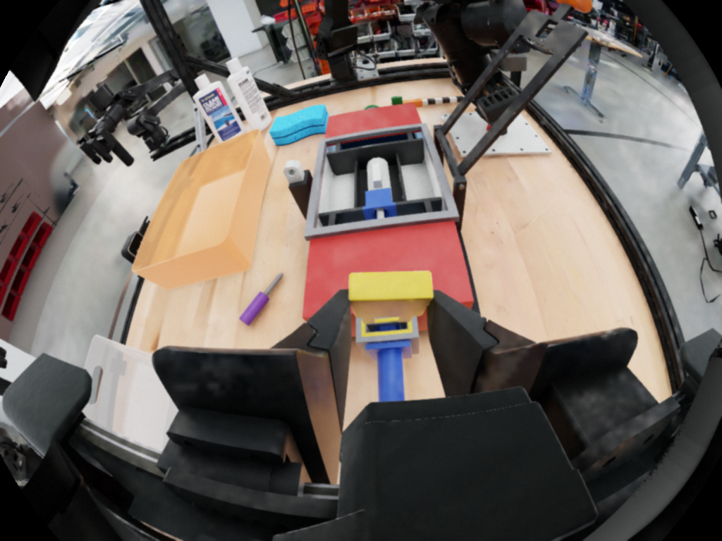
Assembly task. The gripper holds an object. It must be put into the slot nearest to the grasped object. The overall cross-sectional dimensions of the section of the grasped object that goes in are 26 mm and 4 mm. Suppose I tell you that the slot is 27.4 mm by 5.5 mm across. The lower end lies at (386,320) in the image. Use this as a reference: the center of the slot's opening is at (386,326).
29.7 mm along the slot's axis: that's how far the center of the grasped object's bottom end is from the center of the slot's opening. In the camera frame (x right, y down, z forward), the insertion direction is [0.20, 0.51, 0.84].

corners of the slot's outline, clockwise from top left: (365,323), (407,319), (408,329), (365,332)

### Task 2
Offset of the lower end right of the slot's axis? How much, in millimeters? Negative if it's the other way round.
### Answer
1.1

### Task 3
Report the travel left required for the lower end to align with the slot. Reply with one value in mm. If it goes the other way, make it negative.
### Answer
1.1

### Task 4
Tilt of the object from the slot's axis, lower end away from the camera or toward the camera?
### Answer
away

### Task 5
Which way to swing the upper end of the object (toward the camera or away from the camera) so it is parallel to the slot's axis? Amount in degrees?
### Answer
11° away
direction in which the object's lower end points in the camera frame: [0.06, 0.38, 0.92]

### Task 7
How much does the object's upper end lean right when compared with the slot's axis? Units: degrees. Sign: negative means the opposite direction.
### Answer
5

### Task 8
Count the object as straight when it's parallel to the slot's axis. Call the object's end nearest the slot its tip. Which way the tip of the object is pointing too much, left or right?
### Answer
It points too much to the left.
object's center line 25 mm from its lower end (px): (387,309)

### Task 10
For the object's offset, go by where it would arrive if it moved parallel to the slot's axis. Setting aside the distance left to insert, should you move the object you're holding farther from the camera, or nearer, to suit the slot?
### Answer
Farther
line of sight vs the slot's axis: 21°

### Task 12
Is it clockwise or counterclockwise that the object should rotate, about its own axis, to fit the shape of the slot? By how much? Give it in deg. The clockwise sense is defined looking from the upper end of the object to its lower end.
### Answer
2° counterclockwise
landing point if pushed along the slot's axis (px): (391,336)
